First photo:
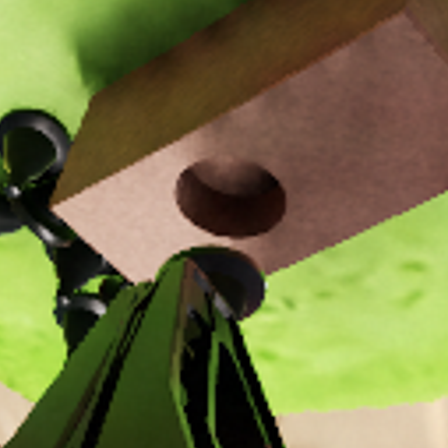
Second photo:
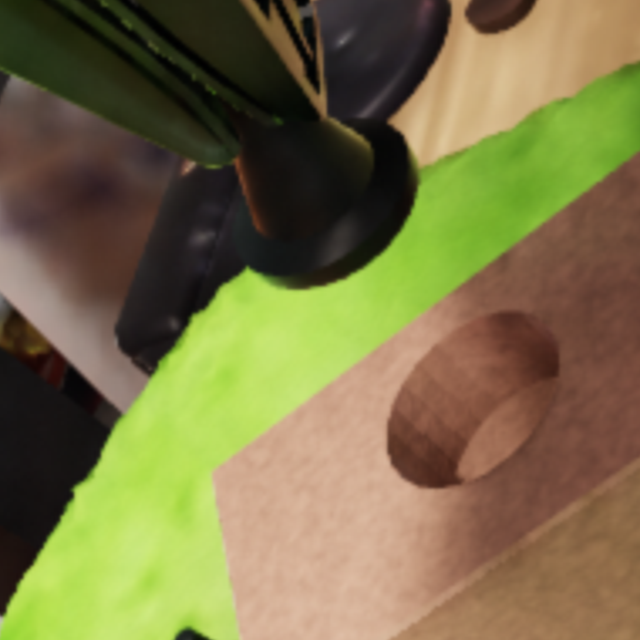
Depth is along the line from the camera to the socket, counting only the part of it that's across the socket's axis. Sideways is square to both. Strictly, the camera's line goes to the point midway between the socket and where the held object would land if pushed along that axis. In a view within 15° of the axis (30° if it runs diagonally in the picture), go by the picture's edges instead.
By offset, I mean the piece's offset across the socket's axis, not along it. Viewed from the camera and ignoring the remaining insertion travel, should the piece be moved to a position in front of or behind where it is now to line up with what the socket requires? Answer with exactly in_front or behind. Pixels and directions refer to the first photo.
behind

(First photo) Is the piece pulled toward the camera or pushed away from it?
pulled

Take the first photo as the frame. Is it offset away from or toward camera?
Toward

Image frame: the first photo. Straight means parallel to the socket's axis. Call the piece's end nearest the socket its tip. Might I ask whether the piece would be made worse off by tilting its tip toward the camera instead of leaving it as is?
No

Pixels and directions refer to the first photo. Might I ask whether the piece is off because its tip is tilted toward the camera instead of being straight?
No

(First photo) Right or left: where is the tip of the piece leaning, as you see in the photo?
left
